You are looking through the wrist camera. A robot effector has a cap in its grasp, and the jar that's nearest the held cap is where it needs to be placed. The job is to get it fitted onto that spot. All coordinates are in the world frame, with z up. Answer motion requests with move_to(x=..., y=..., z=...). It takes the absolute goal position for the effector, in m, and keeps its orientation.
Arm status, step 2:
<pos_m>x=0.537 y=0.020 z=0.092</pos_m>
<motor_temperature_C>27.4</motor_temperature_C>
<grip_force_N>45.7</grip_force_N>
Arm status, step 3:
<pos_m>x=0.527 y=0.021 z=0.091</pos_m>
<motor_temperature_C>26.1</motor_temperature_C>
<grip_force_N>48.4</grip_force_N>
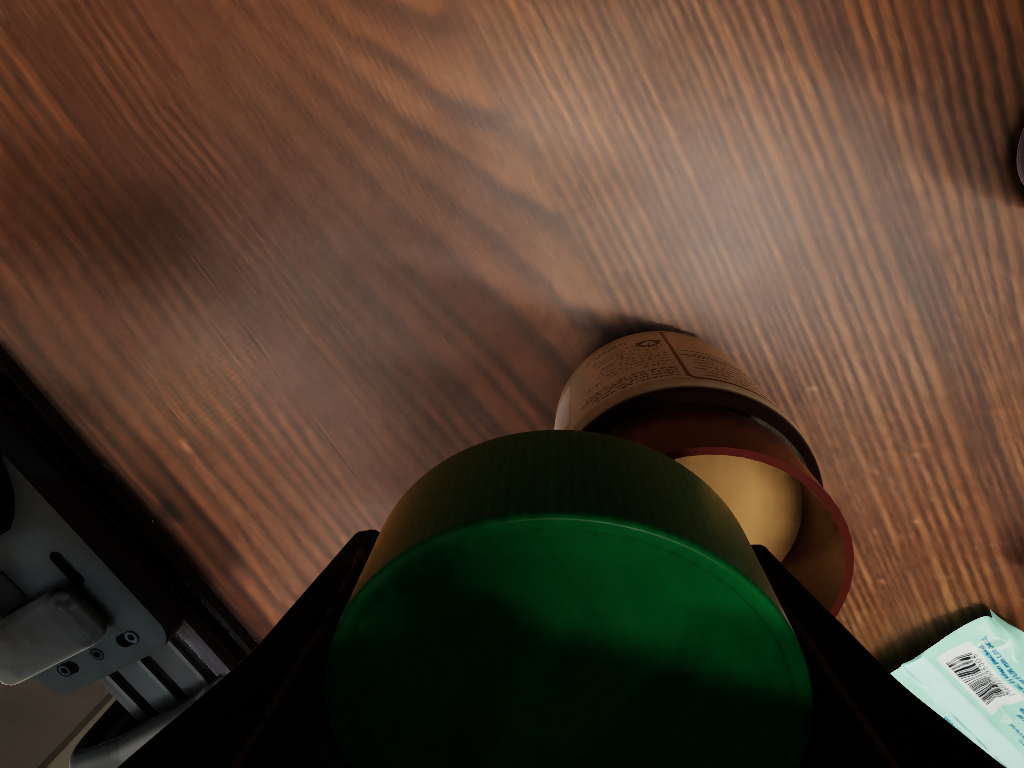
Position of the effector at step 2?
x=0.537 y=0.020 z=0.092
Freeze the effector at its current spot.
move_to(x=0.527, y=0.021, z=0.091)
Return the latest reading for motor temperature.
26.1 C
